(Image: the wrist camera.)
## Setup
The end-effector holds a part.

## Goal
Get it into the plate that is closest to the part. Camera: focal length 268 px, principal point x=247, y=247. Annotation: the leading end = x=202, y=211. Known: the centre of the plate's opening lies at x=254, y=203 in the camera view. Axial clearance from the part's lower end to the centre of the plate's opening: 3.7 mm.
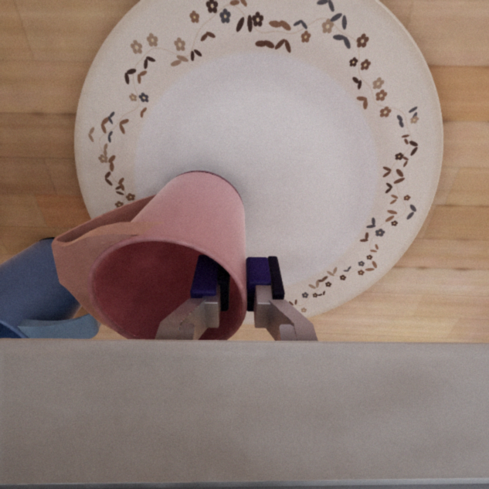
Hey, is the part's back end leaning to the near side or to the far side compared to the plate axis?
far side
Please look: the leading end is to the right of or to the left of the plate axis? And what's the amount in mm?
37.3 mm left
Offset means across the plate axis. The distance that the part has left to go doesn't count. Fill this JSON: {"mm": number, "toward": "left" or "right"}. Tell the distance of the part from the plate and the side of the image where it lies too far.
{"mm": 37.3, "toward": "left"}
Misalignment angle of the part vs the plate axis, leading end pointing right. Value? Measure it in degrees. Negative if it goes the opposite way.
-1.3
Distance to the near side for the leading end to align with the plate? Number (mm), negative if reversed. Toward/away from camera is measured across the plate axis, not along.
16.5
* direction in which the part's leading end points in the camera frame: [0.02, -0.55, 0.83]
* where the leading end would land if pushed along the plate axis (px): x=203, y=209
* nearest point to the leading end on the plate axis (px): x=254, y=204
